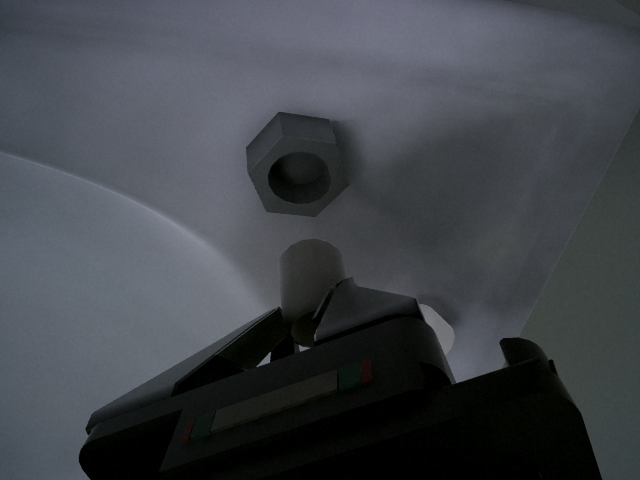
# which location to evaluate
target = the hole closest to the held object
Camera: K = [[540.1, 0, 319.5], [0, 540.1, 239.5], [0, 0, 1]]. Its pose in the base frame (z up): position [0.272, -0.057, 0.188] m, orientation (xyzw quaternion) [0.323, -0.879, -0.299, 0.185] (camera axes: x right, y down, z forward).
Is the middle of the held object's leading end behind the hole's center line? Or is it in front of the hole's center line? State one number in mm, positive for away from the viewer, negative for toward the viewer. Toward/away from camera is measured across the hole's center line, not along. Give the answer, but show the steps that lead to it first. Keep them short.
Leading end at (311, 261), hole at (300, 179)
Gap along the axis ≈ 34.6 mm
Pushed straight in, it lands at (301, 204)
Its miss has a component of 24.7 px away from the viewer
Scale that way ≈ 2.03 px/mm
Offset = 24.7 / 2.03 = 12.2 mm
Final answer: 12.2

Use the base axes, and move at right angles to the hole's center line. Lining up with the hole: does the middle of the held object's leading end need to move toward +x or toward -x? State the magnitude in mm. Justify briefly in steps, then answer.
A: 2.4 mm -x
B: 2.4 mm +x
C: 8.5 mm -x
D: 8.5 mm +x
Move to the right ≈ 1.4 mm, along [-0.64, -0.77, 0.00]
Move away from the viewer ≈ -12.2 mm, along [-0.77, 0.64, 0.00]
x: 1.4 × -0.64 + -12.2 × -0.77 = 8.5 mm
Final answer: D

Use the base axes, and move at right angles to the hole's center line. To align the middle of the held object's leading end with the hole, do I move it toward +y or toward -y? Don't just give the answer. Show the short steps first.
Move to the right ≈ 1.4 mm, along [-0.64, -0.77, 0.00]
Move away from the viewer ≈ -12.2 mm, along [-0.77, 0.64, 0.00]
y: 1.4 × -0.77 + -12.2 × 0.64 = -8.9 mm
Final answer: -y

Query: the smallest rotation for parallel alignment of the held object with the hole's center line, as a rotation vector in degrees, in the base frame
[0, 1, 0]
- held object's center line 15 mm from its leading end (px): (316, 291)
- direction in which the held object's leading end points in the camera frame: [-0.13, -0.65, 0.74]
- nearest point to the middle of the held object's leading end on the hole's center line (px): (310, 235)
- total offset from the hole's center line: 12.3 mm
